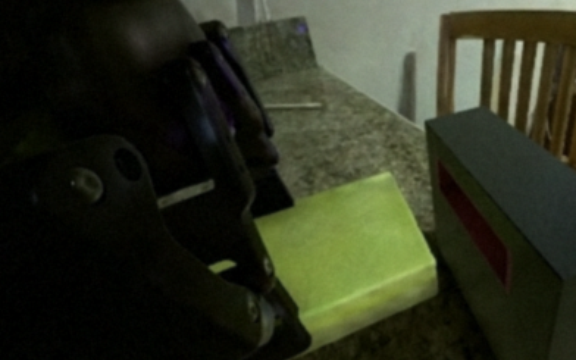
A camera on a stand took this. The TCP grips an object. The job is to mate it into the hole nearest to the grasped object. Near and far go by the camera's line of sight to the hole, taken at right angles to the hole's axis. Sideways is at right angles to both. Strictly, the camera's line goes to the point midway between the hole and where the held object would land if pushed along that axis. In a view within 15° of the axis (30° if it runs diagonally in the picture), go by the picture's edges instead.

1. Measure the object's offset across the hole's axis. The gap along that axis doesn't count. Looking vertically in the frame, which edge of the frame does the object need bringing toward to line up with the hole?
The bottom edge
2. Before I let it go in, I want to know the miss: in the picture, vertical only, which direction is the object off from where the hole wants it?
Up
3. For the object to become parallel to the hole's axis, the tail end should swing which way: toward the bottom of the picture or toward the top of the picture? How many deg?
up, 1°
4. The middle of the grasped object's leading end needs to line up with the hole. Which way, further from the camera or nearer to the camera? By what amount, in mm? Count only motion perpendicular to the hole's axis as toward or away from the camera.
Can't tell exactly from this view: probably between 14 mm nearer and 3 mm nearer. I'd look again from closer, or from another side.
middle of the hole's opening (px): (466, 212)
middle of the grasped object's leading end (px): (412, 222)
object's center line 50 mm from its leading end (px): (309, 260)
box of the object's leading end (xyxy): [390, 169, 441, 293]
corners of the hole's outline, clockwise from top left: (437, 157), (507, 249), (505, 288), (440, 189)
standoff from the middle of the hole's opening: 26 mm
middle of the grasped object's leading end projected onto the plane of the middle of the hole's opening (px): (458, 206)
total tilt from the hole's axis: 1°
